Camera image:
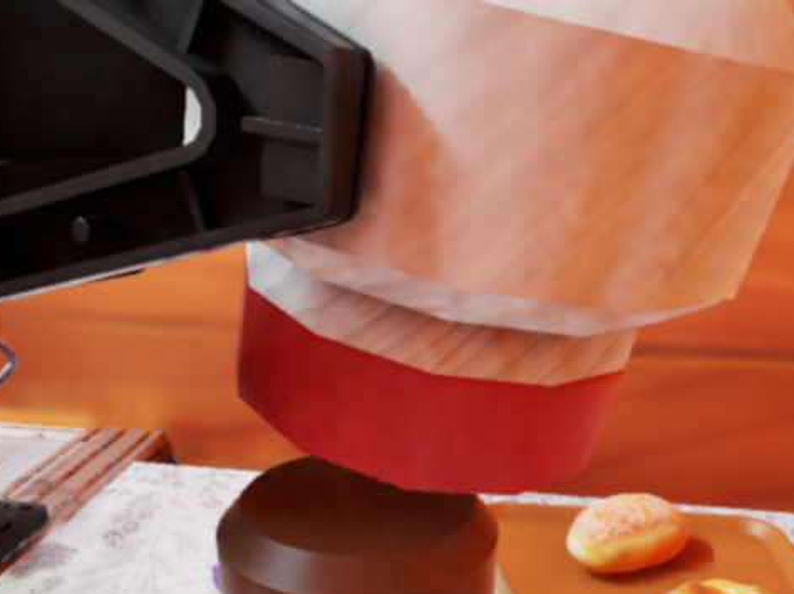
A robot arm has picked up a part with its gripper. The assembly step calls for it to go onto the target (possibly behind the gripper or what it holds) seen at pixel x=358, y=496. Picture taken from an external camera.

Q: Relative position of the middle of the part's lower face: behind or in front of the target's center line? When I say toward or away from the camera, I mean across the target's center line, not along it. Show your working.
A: Lower end at [418, 391], target at [358, 496]
Gap along the axis ≈ 17.3 mm
Pushed straight on, it lands at [416, 490]
Its miss has a component of 6.3 px away from the viewer
Scale that way ≈ 2.66 px/mm
Offset = 6.3 / 2.66 = 2.4 mm
So: Behind

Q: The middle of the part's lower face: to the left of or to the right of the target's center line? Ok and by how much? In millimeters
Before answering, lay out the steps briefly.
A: Lower end at [418, 391], target at [358, 496]
Gap along the axis ≈ 17.3 mm
Pushed straight on, it lands at [416, 490]
Its miss has a component of 57.8 px to the right
Scale that way ≈ 6.11 px/mm
Offset = 57.8 / 6.11 = 9.5 mm
So: Right, 9.5 mm

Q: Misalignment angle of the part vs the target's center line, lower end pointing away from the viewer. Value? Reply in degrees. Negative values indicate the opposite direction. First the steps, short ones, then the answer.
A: If it were straight, the part would be seen about 71° from end-on
It's seen about 64° from end-on
Its tail end leans 71 - 64 = 7° toward the viewer, so its lower end points away from the viewer
So: 7

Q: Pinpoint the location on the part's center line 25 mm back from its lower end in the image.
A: [455, 233]

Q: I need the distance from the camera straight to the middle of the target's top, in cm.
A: 13.4 cm

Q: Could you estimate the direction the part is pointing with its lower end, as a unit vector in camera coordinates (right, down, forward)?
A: [-0.20, 0.82, 0.53]

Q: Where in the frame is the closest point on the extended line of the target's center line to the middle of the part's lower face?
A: [357, 395]

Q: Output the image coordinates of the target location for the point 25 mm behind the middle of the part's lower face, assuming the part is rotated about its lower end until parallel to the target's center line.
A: [422, 225]

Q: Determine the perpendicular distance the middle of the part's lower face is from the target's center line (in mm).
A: 9.8 mm
